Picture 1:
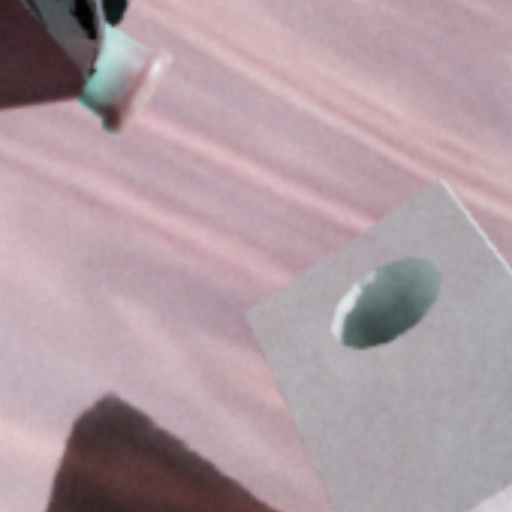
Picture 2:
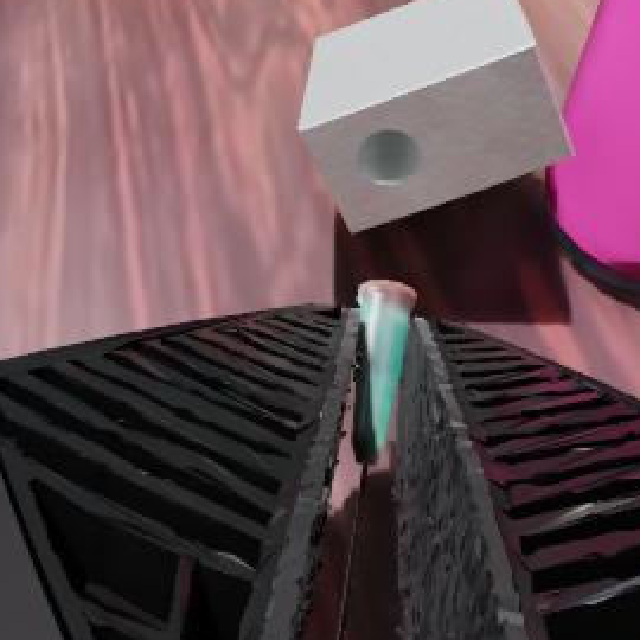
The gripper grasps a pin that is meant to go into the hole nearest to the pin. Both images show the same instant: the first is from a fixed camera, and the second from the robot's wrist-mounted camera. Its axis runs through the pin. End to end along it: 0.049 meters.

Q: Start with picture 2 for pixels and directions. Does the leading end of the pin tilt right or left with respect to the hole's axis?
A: right
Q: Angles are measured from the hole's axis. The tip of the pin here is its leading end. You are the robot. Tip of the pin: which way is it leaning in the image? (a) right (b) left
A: a
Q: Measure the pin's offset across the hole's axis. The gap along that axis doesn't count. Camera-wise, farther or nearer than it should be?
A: Farther
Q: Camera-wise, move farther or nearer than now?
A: Nearer
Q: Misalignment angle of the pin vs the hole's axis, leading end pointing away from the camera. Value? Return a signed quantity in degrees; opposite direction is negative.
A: -25
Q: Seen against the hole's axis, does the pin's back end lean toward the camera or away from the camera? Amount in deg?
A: away, 25°
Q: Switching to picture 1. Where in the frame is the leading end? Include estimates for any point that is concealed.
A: (144, 97)
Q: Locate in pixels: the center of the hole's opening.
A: (386, 302)
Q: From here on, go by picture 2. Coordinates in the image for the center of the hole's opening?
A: (389, 158)
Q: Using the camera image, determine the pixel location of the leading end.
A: (387, 293)
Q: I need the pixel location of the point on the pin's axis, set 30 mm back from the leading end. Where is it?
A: (355, 542)
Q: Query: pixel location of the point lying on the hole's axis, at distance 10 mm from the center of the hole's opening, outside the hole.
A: (389, 196)
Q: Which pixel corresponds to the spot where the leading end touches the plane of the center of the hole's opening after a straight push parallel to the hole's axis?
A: (386, 191)
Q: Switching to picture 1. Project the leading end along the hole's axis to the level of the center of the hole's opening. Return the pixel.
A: (321, 324)
